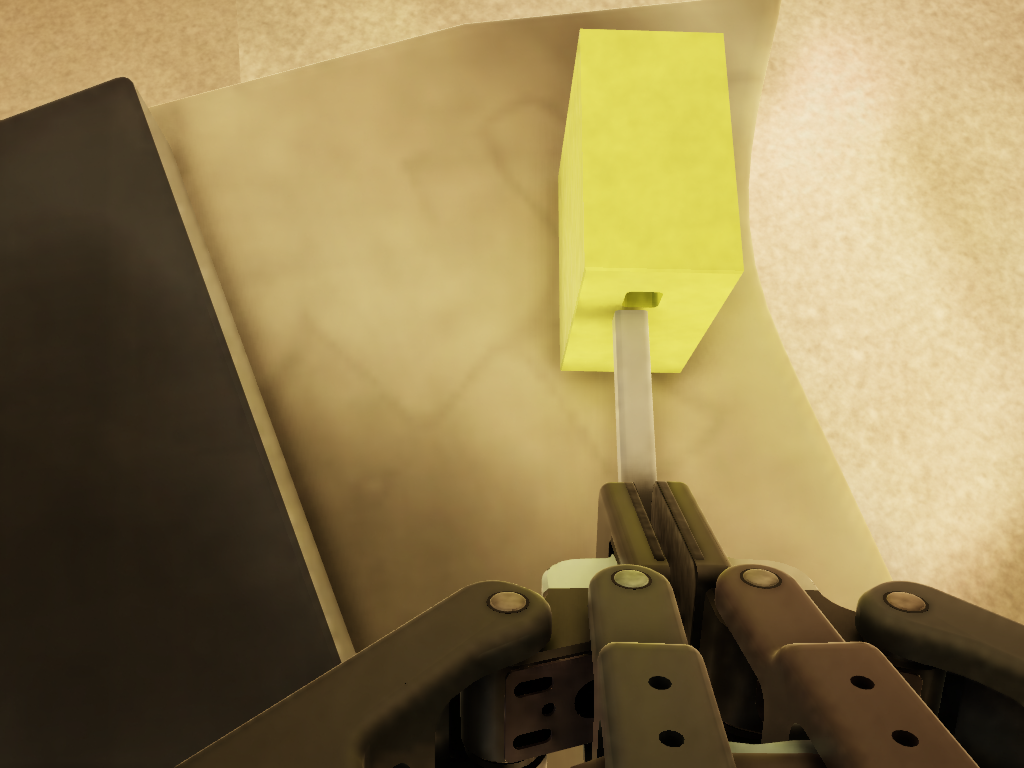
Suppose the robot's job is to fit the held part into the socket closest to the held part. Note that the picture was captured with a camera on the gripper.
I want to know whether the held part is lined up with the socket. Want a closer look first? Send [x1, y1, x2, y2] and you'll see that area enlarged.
[530, 280, 730, 480]
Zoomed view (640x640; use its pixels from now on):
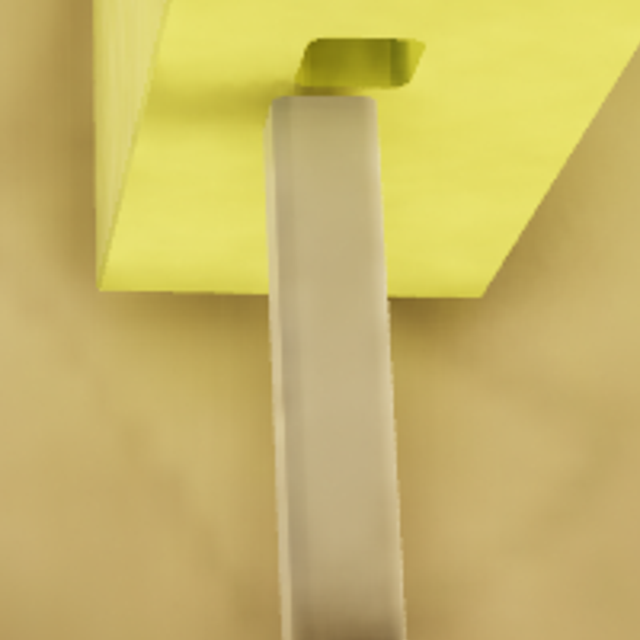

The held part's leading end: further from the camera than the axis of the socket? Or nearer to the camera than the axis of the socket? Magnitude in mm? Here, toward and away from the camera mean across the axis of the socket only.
further, 5 mm

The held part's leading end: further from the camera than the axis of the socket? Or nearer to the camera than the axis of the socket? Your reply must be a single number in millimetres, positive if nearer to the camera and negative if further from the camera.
-5

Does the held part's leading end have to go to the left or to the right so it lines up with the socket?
right

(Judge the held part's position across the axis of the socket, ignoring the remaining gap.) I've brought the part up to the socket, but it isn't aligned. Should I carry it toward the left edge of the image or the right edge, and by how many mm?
The right edge, 3 mm

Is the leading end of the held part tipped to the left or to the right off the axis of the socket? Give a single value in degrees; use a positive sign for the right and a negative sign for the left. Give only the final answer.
0

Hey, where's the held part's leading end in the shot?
(319,118)

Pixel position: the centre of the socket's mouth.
(359,63)

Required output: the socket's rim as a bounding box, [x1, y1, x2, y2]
[291, 36, 429, 89]

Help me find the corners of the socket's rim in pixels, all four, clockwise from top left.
(309,36), (429,39), (407,89), (291,86)

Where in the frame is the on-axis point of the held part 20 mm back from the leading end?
(332,401)

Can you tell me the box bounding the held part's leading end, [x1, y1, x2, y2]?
[261, 95, 379, 140]

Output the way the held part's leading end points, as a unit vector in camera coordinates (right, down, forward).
[0.01, -0.94, 0.35]

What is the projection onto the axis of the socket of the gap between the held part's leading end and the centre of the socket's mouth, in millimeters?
1 mm

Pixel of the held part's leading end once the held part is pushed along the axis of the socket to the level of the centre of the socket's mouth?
(318,98)

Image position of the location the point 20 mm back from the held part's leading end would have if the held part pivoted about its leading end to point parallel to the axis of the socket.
(330,403)
